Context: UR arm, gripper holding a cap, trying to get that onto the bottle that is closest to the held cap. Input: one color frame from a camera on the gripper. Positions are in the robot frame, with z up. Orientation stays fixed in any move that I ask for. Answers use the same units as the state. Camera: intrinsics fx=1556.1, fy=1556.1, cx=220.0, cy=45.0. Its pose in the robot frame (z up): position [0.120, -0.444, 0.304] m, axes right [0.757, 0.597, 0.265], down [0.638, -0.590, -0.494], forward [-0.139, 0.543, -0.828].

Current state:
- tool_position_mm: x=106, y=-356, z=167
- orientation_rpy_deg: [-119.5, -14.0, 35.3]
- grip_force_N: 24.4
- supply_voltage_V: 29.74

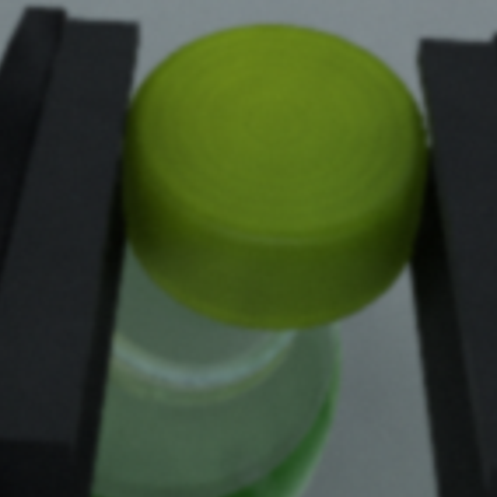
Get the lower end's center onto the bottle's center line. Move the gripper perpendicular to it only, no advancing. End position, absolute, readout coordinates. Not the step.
x=102, y=-354, z=167
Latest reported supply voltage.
29.74 V
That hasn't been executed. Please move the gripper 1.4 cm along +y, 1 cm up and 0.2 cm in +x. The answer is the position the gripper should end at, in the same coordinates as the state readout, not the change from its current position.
x=108, y=-342, z=177
